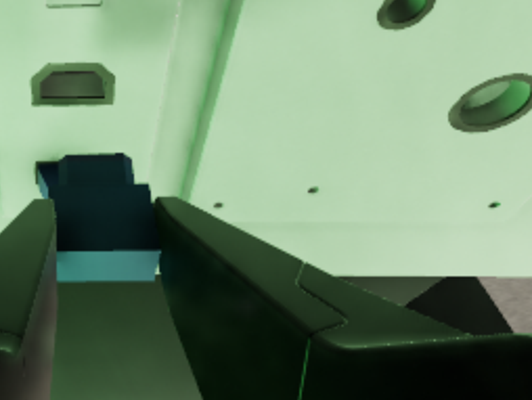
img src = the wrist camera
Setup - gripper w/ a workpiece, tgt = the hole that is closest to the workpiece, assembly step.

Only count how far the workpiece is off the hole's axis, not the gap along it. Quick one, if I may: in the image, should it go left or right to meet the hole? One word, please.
left

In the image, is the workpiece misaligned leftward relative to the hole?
No

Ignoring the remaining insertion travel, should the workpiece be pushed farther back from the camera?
Yes.

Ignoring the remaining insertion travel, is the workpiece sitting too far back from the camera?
No.

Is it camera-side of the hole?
Yes.

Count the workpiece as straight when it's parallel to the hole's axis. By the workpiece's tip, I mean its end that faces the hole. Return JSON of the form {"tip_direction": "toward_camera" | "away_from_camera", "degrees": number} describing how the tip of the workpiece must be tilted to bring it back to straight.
{"tip_direction": "away_from_camera", "degrees": 3}
